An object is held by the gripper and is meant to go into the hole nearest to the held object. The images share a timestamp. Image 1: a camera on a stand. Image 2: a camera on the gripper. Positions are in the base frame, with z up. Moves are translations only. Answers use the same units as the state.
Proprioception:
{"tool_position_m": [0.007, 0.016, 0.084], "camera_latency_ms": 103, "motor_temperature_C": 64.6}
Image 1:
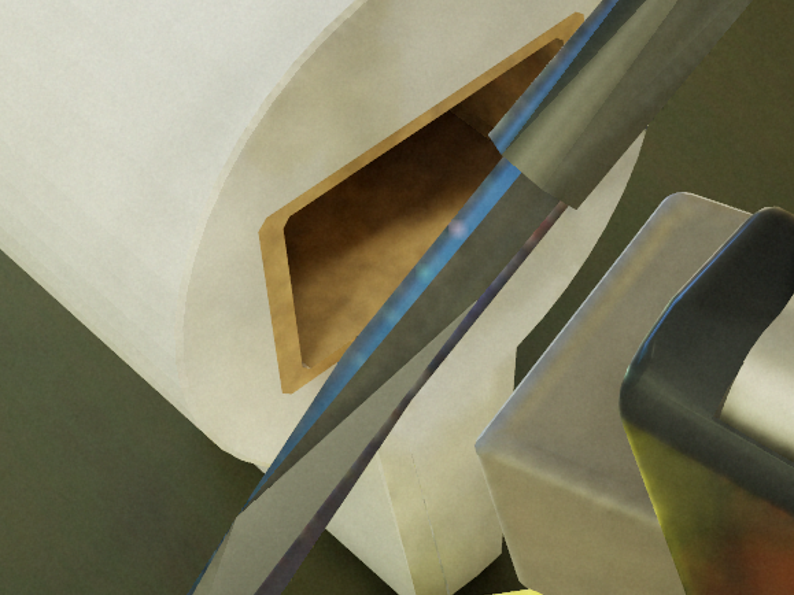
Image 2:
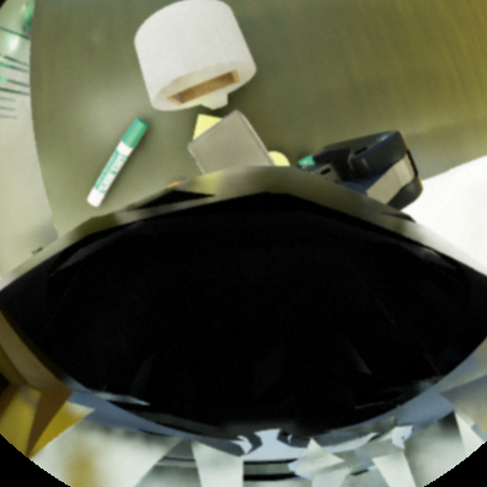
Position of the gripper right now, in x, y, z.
[0.007, 0.016, 0.084]

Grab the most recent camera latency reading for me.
103 ms

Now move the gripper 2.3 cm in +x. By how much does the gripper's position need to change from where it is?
[0.023, 0.000, 0.000]
